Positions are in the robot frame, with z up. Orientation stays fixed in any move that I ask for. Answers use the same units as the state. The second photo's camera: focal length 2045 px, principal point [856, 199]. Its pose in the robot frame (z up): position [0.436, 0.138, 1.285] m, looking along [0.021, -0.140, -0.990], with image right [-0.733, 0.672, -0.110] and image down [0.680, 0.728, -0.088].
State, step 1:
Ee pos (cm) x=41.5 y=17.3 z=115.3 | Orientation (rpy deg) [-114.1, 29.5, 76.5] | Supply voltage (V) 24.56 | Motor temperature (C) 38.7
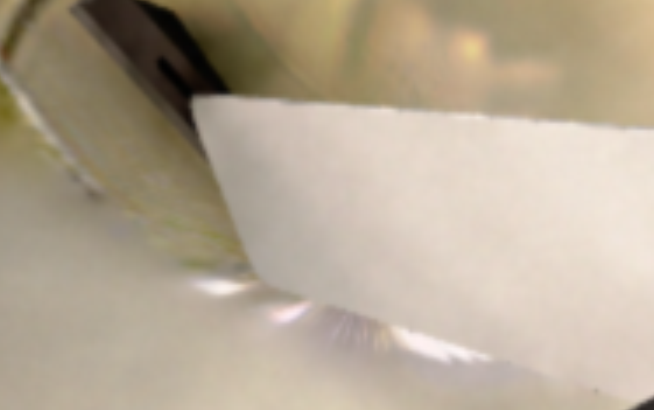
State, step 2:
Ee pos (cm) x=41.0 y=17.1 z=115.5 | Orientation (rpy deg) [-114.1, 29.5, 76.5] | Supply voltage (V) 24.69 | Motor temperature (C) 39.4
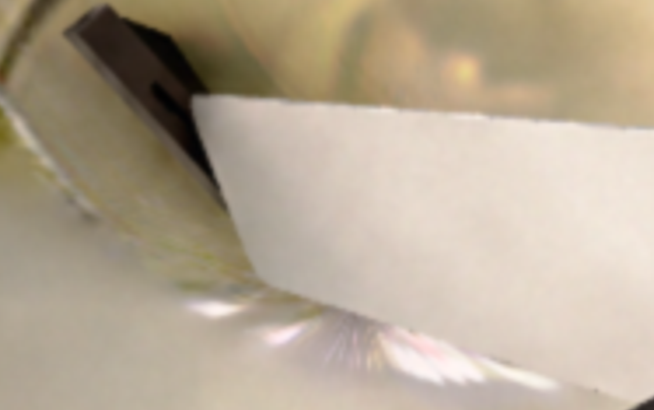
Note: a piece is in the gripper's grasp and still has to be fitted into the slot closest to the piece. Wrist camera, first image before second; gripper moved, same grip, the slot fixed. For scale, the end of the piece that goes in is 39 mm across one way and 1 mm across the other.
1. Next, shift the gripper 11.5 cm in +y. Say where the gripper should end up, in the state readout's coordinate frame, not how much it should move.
x=41.0 y=28.6 z=115.5
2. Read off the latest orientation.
[-114.1, 29.5, 76.5]
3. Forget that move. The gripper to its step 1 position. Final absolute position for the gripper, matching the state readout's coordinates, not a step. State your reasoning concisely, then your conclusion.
Now at x=41.0 y=17.1 z=115.5
Move by x=0.5 y=0.2 z=-0.2
x: 41.0 + 0.5 = 41.5
y: 17.1 + 0.2 = 17.3
z: 115.5 - 0.2 = 115.3
Answer: x=41.5 y=17.3 z=115.3
